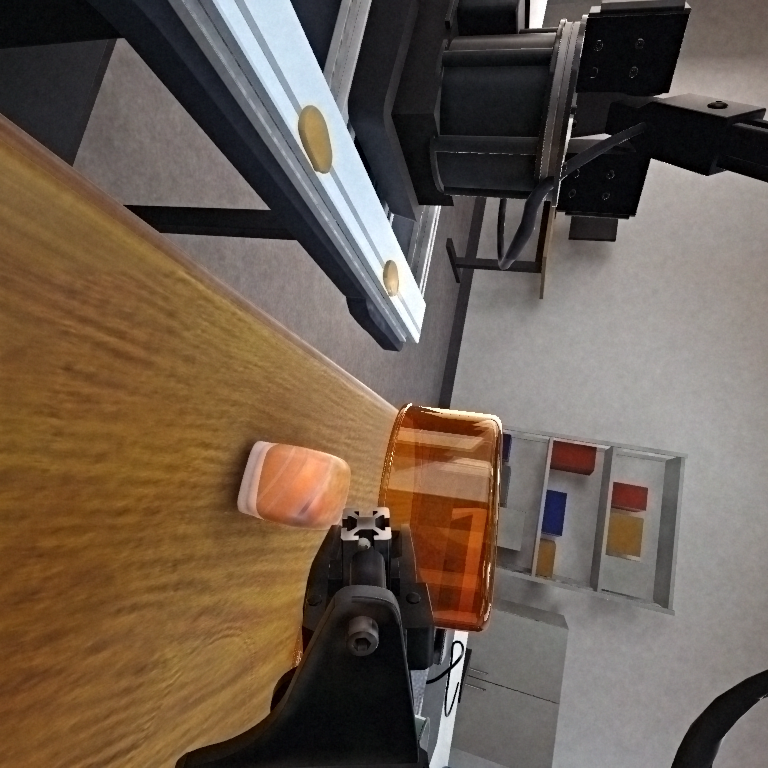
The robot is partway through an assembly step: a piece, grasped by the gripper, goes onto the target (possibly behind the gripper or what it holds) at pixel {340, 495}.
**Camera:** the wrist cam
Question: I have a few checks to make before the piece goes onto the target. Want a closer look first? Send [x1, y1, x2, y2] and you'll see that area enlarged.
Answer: [200, 360, 550, 710]
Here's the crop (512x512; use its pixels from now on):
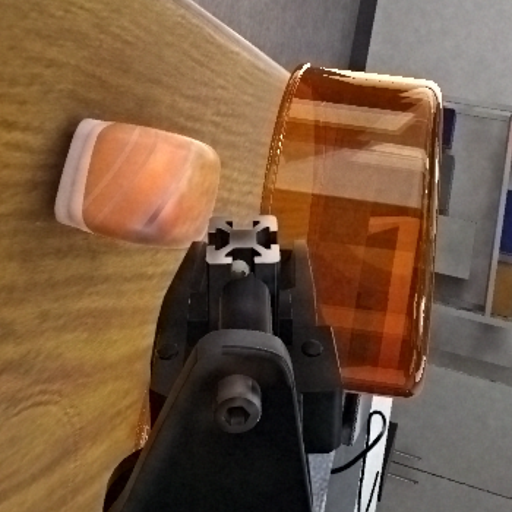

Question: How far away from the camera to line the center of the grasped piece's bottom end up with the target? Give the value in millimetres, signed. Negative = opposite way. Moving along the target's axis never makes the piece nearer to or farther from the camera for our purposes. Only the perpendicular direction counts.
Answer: -8.8

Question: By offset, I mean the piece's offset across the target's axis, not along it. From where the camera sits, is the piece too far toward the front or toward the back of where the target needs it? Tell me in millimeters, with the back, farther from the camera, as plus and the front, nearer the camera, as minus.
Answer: +8.8 mm

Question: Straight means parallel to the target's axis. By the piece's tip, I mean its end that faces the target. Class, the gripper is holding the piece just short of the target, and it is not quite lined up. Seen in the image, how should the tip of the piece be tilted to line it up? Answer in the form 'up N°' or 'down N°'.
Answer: up 5°

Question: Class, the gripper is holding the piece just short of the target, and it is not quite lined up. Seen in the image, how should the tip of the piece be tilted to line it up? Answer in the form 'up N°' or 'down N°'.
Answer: up 5°

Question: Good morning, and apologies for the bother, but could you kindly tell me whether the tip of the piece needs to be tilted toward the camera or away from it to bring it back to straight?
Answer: Away

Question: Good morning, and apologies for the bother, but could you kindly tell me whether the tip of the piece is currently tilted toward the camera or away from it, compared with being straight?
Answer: Toward
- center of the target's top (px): [205, 197]
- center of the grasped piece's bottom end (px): [289, 215]
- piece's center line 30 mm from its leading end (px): [399, 229]
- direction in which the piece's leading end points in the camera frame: [-0.98, -0.07, 0.21]

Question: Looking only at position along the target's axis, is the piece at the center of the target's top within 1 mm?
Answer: no
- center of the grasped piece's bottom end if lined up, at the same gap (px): [282, 214]
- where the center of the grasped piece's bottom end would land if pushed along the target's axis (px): [215, 199]
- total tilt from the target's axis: 7°
